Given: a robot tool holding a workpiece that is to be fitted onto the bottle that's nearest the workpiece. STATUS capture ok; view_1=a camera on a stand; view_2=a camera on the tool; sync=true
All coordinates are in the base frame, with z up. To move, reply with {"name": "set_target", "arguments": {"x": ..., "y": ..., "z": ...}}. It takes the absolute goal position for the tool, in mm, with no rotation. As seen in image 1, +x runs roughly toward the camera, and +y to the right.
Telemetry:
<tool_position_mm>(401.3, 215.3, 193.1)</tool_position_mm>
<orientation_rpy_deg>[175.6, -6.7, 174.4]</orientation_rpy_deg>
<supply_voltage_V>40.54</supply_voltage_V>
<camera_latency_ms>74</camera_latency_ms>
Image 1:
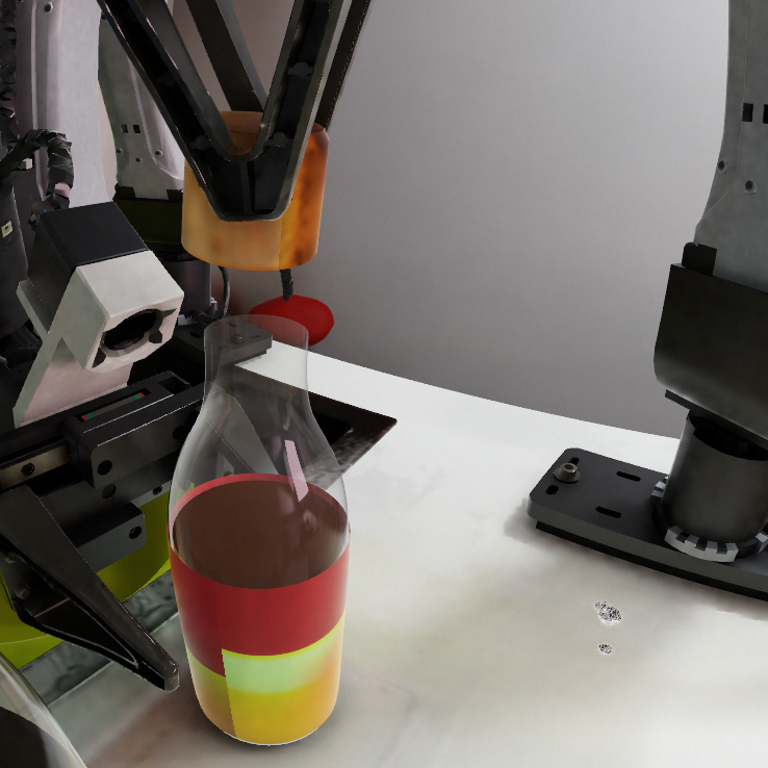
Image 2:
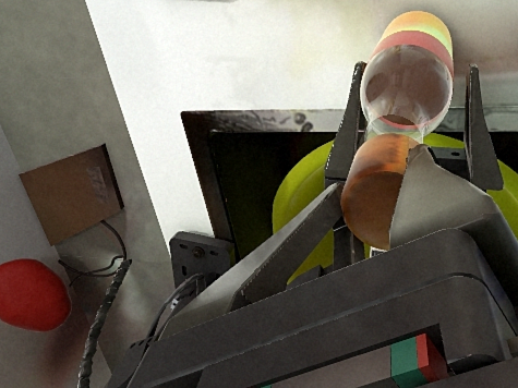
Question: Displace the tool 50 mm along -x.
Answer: {"name": "set_target", "arguments": {"x": 351.3, "y": 215.3, "z": 193.1}}

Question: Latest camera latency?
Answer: 74 ms
